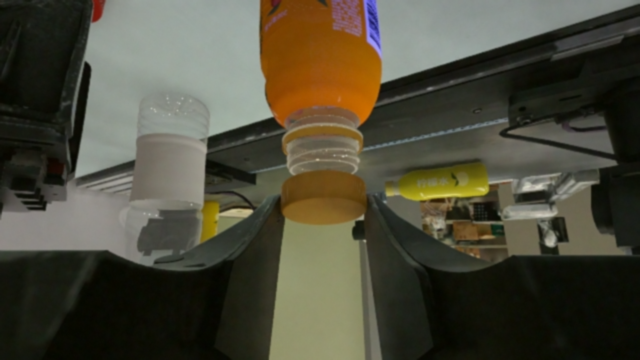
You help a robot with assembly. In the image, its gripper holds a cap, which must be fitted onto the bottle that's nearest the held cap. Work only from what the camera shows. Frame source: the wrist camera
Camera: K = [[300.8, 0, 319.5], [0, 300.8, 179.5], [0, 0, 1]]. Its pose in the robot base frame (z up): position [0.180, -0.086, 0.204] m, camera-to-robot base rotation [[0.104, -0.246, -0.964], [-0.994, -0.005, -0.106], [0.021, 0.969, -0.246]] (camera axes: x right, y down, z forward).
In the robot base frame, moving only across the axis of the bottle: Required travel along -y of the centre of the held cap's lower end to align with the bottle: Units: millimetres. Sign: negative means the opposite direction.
0.5
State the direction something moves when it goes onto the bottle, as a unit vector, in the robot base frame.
[0.00, 0.00, -1.00]
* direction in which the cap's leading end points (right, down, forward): [-0.02, -0.90, 0.43]
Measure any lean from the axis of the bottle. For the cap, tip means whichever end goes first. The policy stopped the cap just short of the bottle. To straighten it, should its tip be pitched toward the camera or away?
Its tip should be pitched toward the camera.
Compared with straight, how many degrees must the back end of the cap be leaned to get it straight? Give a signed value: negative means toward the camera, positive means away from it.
+11°
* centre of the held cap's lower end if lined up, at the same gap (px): (323, 190)
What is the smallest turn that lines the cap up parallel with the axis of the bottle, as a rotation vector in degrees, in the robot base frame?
[1, -11, 0]
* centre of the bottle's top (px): (323, 170)
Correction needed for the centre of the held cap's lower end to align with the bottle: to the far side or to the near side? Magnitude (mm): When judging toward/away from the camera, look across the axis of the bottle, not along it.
2.2 mm to the far side
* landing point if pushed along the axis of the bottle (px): (322, 169)
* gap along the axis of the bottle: 9.6 mm
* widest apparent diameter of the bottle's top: 69 px
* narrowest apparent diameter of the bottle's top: 19 px
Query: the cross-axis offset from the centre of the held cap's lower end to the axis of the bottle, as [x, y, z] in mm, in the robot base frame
[-2.2, -0.5, 0.0]
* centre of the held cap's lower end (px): (323, 189)
